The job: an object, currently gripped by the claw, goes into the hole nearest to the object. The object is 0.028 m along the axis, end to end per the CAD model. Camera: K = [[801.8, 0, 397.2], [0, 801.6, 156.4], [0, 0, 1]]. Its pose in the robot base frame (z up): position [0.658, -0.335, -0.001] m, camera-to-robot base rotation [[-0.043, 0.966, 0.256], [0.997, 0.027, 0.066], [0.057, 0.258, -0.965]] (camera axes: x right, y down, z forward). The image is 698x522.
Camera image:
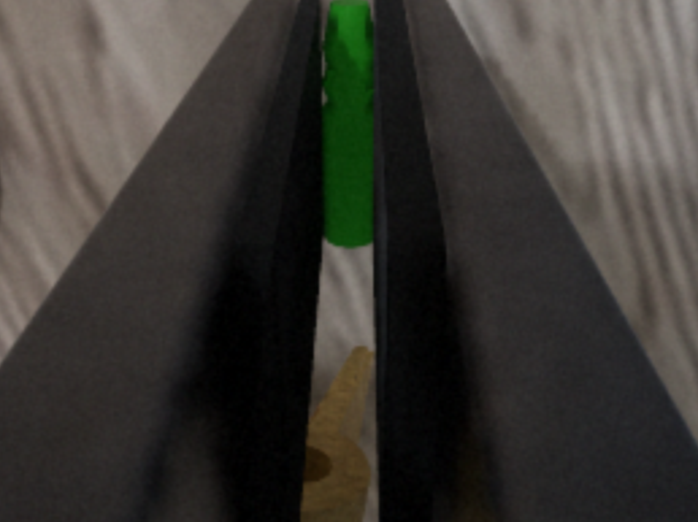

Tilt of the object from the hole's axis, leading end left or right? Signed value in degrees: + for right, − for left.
8
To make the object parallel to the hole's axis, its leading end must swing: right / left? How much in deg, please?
Left, 8°
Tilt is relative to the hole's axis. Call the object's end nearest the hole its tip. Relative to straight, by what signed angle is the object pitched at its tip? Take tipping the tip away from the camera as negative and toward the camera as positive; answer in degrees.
-10°
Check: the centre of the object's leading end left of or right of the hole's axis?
Right
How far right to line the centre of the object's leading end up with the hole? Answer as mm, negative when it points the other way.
-2
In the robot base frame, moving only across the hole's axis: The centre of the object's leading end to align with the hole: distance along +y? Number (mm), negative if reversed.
-2
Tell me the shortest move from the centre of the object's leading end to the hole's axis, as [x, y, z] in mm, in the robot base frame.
[-0.2, -1.6, 0.0]
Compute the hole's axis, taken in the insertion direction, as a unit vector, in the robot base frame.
[0.99, -0.12, 0.00]
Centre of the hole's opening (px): x=302, y=463
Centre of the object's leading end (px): x=351, y=234
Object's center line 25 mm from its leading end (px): x=349, y=29
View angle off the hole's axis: 54°
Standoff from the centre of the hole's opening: 32 mm
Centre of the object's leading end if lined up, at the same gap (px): x=337, y=232
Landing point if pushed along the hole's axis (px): x=315, y=464
